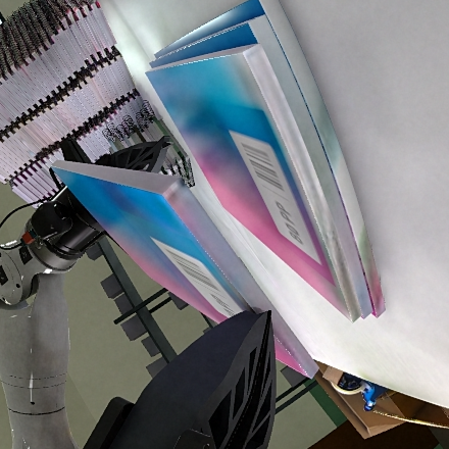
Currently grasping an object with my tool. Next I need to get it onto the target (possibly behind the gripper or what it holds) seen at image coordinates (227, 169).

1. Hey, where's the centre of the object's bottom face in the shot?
(160, 249)

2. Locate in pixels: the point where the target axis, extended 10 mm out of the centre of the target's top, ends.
(215, 178)

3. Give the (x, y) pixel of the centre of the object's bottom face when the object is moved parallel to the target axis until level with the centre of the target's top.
(244, 191)

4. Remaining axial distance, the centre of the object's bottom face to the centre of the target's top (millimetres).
65.1 mm

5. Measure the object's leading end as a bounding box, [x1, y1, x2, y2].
[56, 159, 319, 367]

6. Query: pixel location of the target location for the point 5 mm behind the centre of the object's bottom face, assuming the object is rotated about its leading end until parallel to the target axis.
(154, 253)

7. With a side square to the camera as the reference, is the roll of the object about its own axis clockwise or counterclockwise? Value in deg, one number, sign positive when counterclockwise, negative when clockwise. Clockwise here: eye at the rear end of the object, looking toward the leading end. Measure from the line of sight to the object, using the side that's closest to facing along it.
-31

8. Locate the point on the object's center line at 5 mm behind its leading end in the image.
(155, 255)

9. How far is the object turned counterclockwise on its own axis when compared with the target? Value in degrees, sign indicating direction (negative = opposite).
-1

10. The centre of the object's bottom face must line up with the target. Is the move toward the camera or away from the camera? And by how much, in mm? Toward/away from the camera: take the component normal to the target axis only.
Hard to tell from this view: somewhere between 0.0 mm and 14.0 mm away. A closer look or another angle would help.

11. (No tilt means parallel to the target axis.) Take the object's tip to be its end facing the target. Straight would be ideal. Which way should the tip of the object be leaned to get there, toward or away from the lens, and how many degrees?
Toward the lens, 15°

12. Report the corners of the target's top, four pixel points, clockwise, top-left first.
(144, 72), (242, 51), (353, 324), (223, 207)
